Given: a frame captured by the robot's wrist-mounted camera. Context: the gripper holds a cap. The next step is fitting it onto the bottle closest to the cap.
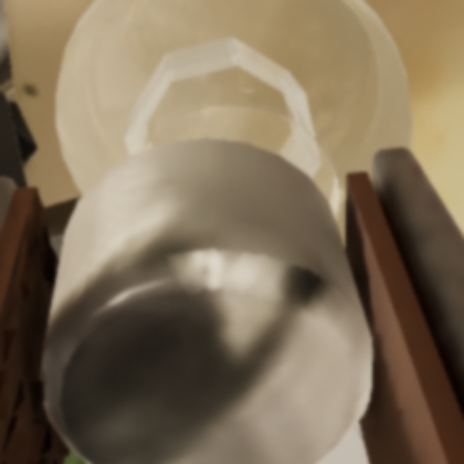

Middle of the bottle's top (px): x=223, y=151
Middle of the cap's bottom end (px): x=202, y=258
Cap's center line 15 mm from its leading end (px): x=208, y=360
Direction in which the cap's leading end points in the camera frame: [-0.07, -0.48, 0.87]
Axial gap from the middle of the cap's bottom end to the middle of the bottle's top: 15.2 mm
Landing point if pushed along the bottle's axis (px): x=200, y=210
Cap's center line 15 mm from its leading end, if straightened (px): x=205, y=324

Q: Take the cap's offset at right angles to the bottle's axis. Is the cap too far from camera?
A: Yes

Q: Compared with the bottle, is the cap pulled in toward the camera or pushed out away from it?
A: Pushed out

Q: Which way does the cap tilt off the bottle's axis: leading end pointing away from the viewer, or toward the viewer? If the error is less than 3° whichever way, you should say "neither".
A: Toward

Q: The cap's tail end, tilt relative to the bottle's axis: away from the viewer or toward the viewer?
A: Away

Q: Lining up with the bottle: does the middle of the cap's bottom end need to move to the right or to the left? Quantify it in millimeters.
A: Right, 3.5 mm

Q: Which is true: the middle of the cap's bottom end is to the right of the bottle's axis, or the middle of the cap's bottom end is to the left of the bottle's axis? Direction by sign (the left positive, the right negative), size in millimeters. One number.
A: 3.5
